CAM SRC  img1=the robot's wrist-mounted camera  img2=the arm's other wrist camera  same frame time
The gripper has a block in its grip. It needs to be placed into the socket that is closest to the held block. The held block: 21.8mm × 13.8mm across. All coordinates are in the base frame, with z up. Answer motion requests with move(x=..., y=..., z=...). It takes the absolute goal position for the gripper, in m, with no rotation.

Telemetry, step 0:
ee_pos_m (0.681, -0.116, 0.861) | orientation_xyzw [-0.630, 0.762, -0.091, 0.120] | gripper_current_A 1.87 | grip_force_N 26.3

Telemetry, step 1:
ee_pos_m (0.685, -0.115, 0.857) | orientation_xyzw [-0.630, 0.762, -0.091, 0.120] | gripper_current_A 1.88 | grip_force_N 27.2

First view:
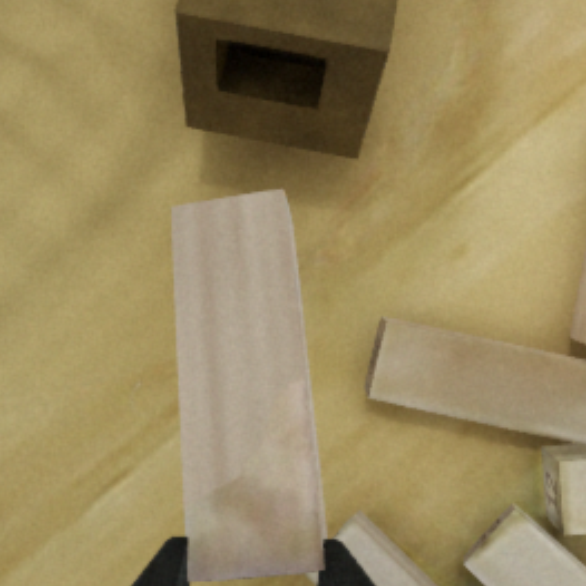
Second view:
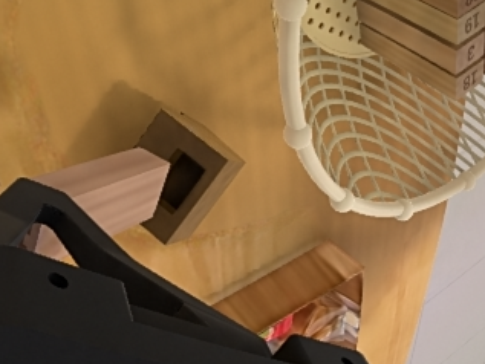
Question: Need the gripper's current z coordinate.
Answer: 0.857

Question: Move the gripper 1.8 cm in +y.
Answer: move(x=0.685, y=-0.097, z=0.857)

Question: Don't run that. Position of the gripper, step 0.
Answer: (0.681, -0.116, 0.861)
